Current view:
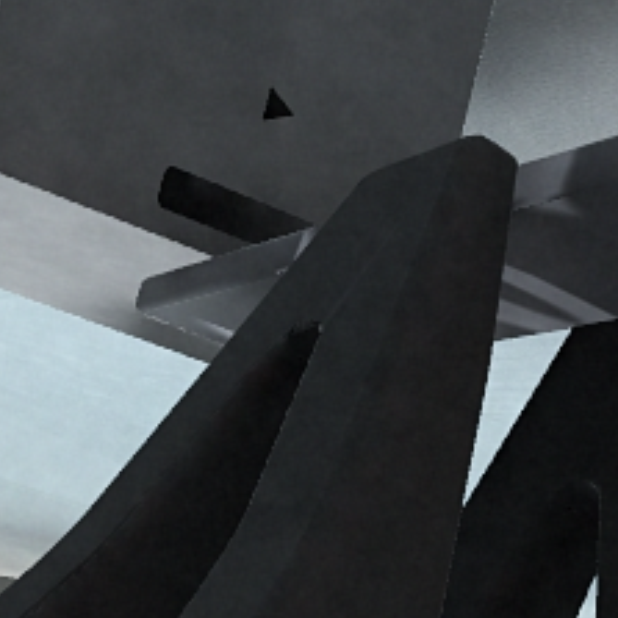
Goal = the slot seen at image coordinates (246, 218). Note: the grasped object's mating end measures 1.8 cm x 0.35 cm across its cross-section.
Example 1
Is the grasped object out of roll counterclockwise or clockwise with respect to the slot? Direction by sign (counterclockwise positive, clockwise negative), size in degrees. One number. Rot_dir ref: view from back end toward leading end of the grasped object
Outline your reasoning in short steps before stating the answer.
Across its leading end, its midline runs from (219, 345) to (229, 309)
Matched to the slot, that would run from (219, 345) to (228, 309)
So it's rolled about 2° clockwise
=> -2
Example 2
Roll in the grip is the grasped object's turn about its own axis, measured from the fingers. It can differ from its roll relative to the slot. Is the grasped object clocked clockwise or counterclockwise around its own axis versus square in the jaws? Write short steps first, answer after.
Across its leading end, its midline runs from (219, 345) to (229, 309)
Square in the fingers, that would run from (216, 344) to (231, 310)
So it's rolled about 8° counterclockwise
=> Counterclockwise
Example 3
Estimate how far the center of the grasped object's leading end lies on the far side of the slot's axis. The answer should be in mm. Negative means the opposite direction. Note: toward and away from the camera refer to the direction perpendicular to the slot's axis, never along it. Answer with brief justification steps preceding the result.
Leading end at (224, 327), slot at (246, 218)
Gap along the axis ≈ 5.5 mm
Pushed straight in, it lands at (198, 332)
Its miss has a component of 75.1 px to the near side
Scale that way ≈ 9.32 px/mm
Offset = 75.1 / 9.32 = 8.1 mm
=> -8.1
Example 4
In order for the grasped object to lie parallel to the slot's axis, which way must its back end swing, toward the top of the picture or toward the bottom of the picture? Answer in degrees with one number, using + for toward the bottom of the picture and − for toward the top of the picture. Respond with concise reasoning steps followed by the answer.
Leading end at (224, 327)
50 mm back along its center line: (546, 252)
If it were straight, that would be at (550, 261)
The difference has a component of 9.7 px toward the top of the picture
At about 14.67 px/mm, that's 9.7 / 14.67 = 0.7 mm
Its back end leans asin(0.7 / 50) = 1° that way, so its leading end points toward the bottom of the picture
=> 1
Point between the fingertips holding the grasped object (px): (555, 232)
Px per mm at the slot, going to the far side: 9.1
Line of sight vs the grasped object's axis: 27°
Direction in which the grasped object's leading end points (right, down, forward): [-0.46, 0.08, 0.88]
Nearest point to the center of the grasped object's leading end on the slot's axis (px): (273, 210)
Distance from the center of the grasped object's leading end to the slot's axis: 12.3 mm
